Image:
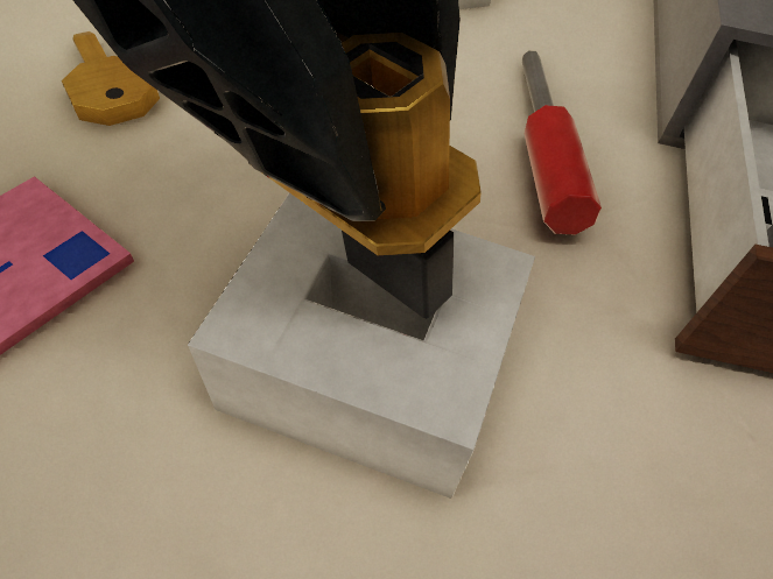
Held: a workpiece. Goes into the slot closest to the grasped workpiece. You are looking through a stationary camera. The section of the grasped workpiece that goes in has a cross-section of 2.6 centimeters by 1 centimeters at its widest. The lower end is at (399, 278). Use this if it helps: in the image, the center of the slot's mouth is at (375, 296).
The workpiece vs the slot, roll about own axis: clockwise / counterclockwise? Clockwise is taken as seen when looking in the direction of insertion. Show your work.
Across its lower end, its midline runs from (384, 291) to (413, 265)
Matched to the slot, that would run from (391, 295) to (406, 262)
So it's rolled about 22° clockwise
Final answer: clockwise
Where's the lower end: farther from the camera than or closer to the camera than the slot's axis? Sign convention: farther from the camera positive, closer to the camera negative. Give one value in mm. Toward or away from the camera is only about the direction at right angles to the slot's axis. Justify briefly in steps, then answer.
Lower end at (399, 278), slot at (375, 296)
Gap along the axis ≈ 3.2 mm
Pushed straight in, it lands at (398, 286)
Its miss has a component of 12.1 px farther from the camera
Scale that way ≈ 3.41 px/mm
Offset = 12.1 / 3.41 = 3.5 mm
Final answer: +3.5
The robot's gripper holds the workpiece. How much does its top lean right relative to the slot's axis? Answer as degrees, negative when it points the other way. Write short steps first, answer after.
Lower end at (399, 278)
50 mm back along its center line: (382, 105)
If it were straight, that would be at (419, 104)
The difference has a component of 36.1 px left
At about 5.92 px/mm, that's 36.1 / 5.92 = 6.1 mm
Its top leans asin(6.1 / 50) = 7° that way, so its lower end points right
Final answer: -7
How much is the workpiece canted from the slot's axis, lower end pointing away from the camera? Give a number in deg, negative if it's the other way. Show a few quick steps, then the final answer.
If it were straight, the workpiece would be seen about 37° from end-on
It's seen about 36° from end-on
Its top leans 37 - 36 = 1° closer to the camera, so its lower end points farther from the camera
Final answer: +1
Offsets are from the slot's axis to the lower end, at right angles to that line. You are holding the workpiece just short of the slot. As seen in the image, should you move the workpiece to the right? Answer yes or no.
No
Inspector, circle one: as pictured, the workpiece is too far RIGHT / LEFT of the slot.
Right
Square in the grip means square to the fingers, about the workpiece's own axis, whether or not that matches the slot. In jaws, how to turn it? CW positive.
-14°
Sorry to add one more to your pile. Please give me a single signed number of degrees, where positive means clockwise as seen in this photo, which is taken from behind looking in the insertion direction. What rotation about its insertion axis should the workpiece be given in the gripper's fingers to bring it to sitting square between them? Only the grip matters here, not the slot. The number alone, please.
-14
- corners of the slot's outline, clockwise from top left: (329, 255), (444, 294), (425, 340), (304, 298)
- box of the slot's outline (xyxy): [304, 255, 444, 340]
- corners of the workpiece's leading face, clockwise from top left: (345, 263), (374, 238), (455, 294), (426, 322)
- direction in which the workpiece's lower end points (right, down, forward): [0.02, 0.54, 0.84]
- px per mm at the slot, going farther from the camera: 3.5
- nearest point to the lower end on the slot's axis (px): (376, 288)
